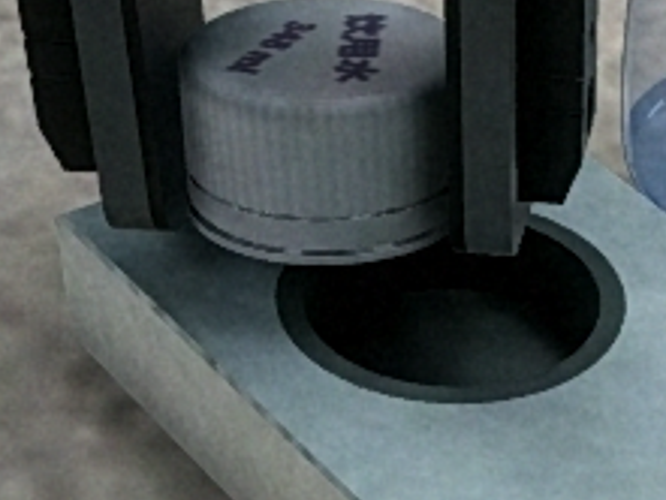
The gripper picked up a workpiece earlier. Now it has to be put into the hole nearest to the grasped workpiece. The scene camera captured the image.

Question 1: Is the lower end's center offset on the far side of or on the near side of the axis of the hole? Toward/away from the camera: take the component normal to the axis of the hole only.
Far side
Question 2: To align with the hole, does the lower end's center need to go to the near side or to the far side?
Near side
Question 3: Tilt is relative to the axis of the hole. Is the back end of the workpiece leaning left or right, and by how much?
Left, 2°
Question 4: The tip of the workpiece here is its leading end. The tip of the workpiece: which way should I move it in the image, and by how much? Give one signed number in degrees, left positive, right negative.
2°
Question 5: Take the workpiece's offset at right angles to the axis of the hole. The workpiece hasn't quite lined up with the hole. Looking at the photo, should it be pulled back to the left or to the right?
It should be pulled back to the right.
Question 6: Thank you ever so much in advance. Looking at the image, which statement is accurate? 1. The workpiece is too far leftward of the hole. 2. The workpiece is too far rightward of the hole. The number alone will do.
1
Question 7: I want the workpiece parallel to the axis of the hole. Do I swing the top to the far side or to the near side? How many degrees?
7° to the near side
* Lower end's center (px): [332, 199]
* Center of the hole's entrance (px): [453, 295]
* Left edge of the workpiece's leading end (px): [187, 202]
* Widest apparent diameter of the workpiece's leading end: 287 px
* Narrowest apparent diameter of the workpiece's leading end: 127 px
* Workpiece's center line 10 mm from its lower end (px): [326, 116]
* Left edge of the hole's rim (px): [301, 294]
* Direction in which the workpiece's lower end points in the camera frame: [-0.06, 0.81, 0.58]
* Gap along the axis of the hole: 7.8 mm
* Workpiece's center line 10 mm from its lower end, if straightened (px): [330, 121]
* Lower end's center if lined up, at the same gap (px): [453, 237]
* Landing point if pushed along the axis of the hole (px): [335, 257]
